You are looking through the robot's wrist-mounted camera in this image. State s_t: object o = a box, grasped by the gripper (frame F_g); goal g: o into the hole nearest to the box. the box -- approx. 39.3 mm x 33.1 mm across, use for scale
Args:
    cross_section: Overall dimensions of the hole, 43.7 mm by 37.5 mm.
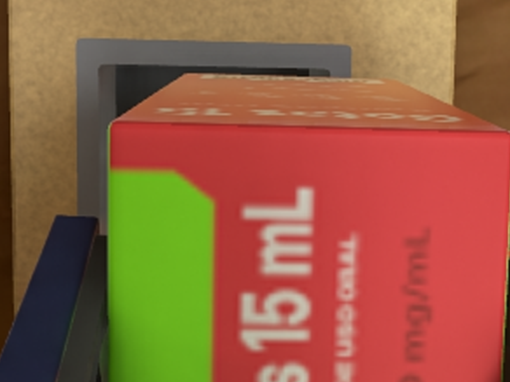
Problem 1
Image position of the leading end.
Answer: (288, 202)
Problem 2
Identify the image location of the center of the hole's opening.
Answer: (215, 198)
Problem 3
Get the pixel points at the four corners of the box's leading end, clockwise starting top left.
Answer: (183, 72), (398, 79), (389, 325), (180, 323)
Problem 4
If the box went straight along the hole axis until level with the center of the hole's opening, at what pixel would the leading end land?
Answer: (283, 190)
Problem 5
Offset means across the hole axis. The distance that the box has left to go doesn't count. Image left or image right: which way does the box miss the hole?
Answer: Image right
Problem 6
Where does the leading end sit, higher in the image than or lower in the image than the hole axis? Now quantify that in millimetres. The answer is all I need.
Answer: higher, 1.1 mm
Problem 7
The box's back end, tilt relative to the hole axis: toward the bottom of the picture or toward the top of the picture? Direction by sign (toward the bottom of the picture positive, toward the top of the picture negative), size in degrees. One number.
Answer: 0
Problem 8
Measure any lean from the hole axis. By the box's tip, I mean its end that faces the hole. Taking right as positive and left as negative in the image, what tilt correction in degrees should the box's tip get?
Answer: -3°
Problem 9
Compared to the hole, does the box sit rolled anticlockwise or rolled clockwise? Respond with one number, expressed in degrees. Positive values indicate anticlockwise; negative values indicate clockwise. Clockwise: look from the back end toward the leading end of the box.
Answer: 0
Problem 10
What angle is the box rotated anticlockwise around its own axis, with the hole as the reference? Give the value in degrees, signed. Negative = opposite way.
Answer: 0
